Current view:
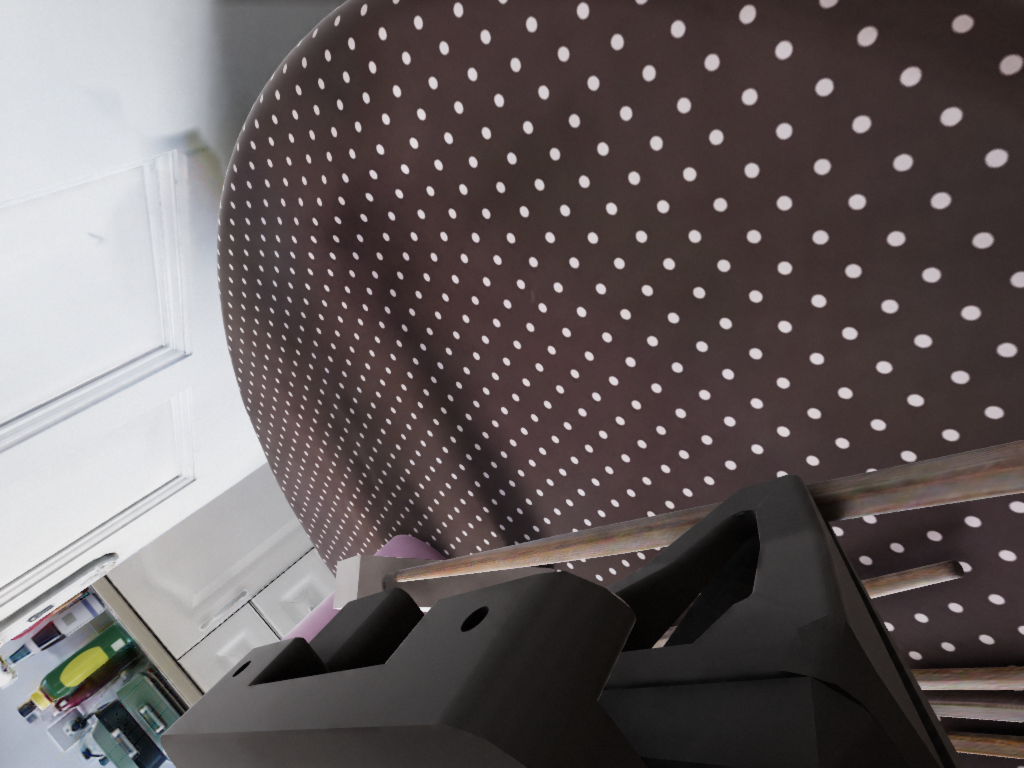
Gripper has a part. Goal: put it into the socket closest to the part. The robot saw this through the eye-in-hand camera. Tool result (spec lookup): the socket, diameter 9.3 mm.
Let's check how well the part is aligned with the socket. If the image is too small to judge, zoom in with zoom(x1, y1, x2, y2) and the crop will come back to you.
zoom(360, 530, 460, 630)
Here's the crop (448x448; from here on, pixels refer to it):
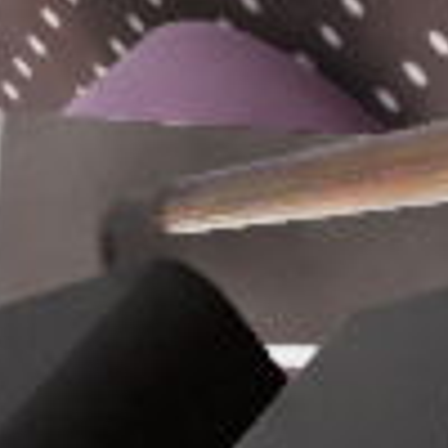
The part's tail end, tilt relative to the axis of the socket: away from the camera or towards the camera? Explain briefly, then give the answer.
Leading end at (174, 207)
30 mm back along its center line: (325, 180)
If it were straight, that would be at (308, 177)
The difference has a component of 16.6 px away from the camera
At about 10.48 px/mm, that's 16.6 / 10.48 = 1.6 mm
Its tail end leans asin(1.6 / 30) = 3° that way, so its leading end points towards the camera
So: away
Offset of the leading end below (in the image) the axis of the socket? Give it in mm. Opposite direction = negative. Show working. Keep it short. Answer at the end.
Leading end at (174, 207), socket at (143, 240)
Gap along the axis ≈ 3.9 mm
Pushed straight in, it lands at (158, 210)
Its miss has a component of 26.2 px up in the image
Scale that way ≈ 10.77 px/mm
Offset = 26.2 / 10.77 = 2.4 mm
So: -2.4
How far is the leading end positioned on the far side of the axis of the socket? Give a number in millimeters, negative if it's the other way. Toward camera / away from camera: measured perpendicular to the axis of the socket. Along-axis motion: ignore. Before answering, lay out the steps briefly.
Leading end at (174, 207), socket at (143, 240)
Gap along the axis ≈ 3.9 mm
Pushed straight in, it lands at (158, 210)
Its miss has a component of 19.4 px away from the camera
Scale that way ≈ 9.87 px/mm
Offset = 19.4 / 9.87 = 2.0 mm
So: 2.0
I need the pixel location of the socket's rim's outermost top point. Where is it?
(136, 190)
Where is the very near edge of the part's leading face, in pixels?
(151, 211)
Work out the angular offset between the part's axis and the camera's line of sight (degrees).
26°
